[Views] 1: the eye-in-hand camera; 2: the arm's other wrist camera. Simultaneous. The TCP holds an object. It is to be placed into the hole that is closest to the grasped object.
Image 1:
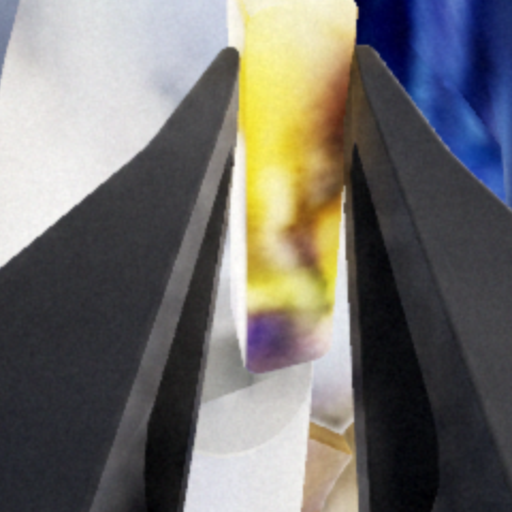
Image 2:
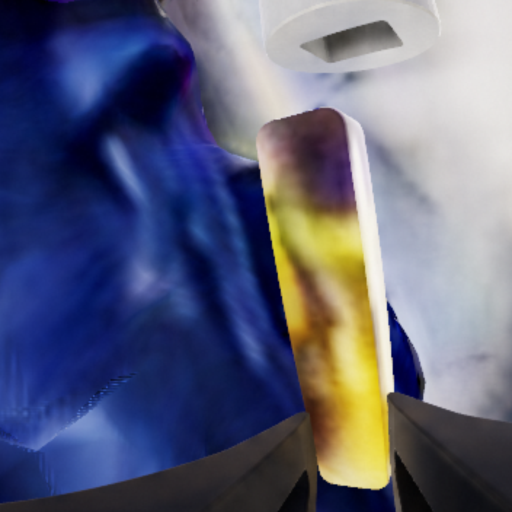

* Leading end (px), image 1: (280, 335)
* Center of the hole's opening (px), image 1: (226, 355)
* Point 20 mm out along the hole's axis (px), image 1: (227, 293)
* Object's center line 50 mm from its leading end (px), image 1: (285, 149)
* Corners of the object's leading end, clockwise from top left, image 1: (234, 312), (307, 295), (328, 360), (249, 380)
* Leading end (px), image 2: (308, 118)
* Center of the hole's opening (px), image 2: (353, 43)
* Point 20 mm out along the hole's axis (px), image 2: (367, 126)
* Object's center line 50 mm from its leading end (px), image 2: (345, 357)
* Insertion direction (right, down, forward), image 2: [-0.13, -0.96, -0.23]
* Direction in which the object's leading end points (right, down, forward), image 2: [-0.15, -0.97, -0.21]
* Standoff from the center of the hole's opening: 18 mm
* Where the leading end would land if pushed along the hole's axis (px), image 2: (297, 38)
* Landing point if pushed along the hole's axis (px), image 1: (276, 392)

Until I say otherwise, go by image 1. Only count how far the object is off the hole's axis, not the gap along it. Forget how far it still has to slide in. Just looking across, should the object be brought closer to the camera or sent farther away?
farther away

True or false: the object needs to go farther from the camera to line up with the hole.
True

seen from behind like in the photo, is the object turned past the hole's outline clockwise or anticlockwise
clockwise

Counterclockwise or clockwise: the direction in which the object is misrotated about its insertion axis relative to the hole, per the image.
clockwise

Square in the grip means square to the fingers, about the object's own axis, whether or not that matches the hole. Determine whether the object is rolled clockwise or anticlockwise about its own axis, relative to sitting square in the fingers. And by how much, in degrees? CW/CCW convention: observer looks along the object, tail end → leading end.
Anticlockwise, 17°

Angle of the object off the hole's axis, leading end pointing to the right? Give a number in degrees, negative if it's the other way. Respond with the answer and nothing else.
1

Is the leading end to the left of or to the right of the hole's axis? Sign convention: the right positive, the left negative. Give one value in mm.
11

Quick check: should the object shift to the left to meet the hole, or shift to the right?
It should shift to the left.

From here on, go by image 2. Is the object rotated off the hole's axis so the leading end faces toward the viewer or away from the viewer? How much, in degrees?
Away, 1°
